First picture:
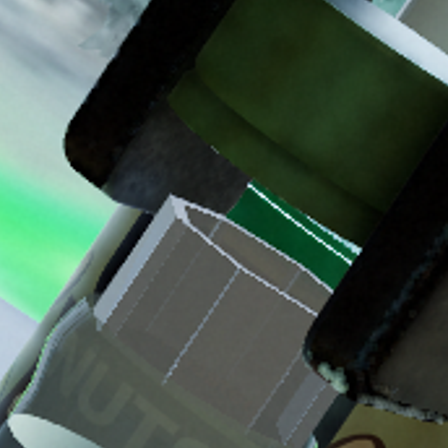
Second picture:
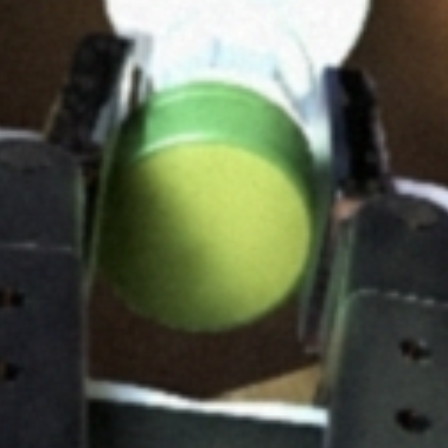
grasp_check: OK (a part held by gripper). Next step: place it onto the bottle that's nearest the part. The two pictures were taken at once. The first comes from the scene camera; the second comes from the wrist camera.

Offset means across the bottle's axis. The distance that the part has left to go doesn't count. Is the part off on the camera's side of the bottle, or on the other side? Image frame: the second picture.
the other side
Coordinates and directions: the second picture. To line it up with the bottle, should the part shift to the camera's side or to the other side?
the camera's side
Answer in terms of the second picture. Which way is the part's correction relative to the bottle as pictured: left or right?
Right
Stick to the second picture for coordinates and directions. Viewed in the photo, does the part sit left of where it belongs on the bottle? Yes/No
Yes
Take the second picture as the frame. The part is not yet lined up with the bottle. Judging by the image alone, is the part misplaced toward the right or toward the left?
Toward the left
